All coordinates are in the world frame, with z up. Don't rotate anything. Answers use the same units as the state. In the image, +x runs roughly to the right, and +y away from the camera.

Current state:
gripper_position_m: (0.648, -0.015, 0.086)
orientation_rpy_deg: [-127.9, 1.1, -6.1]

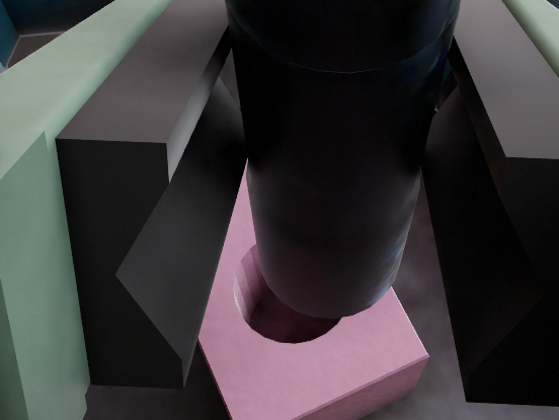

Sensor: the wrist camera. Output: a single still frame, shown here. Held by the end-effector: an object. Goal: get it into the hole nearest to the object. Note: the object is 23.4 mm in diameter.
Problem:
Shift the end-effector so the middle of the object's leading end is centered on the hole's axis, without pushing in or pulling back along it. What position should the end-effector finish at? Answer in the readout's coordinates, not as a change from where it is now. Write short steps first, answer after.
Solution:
Now at (0.648, -0.015, 0.086)
Move by (-0.007, 0.006, 0.000)
x: 0.648 - 0.007 = 0.641
y: -0.015 + 0.006 = -0.009
z: 0.086 + 0.000 = 0.086
Answer: (0.641, -0.009, 0.086)

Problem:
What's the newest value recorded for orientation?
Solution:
[-127.9, 1.1, -6.1]

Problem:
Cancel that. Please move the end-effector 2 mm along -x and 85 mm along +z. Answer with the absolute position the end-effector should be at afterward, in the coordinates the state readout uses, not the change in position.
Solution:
(0.646, -0.015, 0.171)
